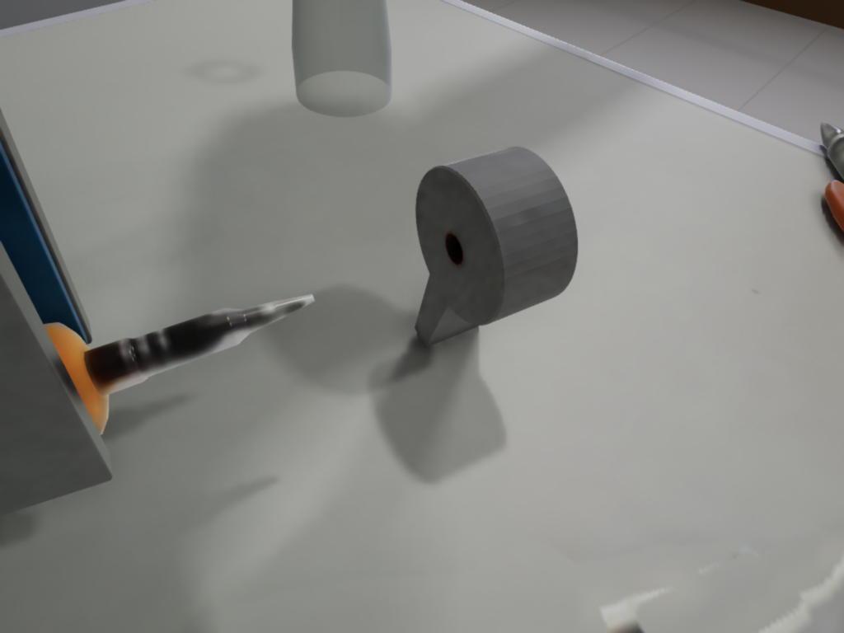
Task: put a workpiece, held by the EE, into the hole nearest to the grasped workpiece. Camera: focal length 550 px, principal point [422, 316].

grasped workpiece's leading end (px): [313, 297]
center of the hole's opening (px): [454, 249]
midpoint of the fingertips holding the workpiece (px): [30, 407]
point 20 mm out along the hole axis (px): [376, 275]
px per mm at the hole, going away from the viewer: 1.9
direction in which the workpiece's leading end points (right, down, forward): [0.89, -0.34, 0.30]
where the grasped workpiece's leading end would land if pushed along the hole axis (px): [454, 249]
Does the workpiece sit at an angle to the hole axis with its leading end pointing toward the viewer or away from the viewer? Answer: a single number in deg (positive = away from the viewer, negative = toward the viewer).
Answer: -3
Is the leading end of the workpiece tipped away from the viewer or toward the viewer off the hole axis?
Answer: toward
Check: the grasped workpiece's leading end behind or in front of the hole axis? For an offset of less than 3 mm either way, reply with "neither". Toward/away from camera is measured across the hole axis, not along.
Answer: neither
